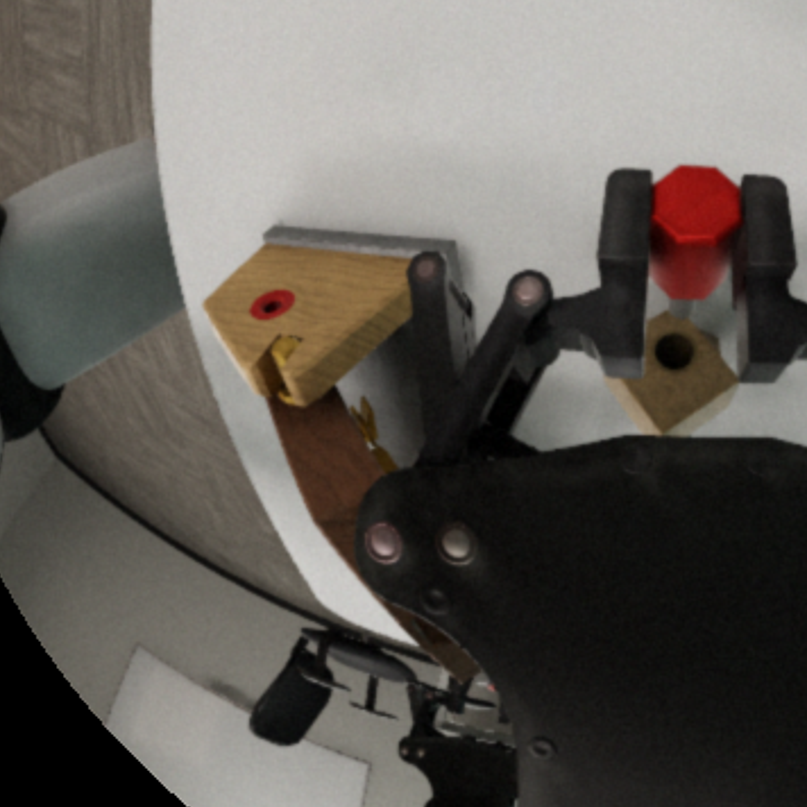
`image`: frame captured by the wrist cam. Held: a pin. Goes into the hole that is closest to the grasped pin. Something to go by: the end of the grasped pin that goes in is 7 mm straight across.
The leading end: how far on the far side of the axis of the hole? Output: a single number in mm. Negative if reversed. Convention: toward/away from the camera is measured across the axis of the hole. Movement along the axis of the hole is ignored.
0.1

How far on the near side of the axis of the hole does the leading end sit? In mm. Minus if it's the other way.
-0.1

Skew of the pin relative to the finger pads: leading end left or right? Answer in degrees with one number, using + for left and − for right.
0

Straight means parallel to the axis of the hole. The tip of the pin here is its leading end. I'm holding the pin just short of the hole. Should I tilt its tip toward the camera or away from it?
Toward the camera.

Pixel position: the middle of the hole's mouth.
(674, 351)

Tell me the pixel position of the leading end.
(680, 307)

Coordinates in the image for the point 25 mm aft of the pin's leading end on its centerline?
(686, 270)

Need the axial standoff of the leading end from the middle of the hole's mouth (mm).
28.2

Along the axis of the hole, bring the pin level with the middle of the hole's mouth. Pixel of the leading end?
(674, 350)

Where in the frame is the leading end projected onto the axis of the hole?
(681, 308)

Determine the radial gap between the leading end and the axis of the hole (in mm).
0.2
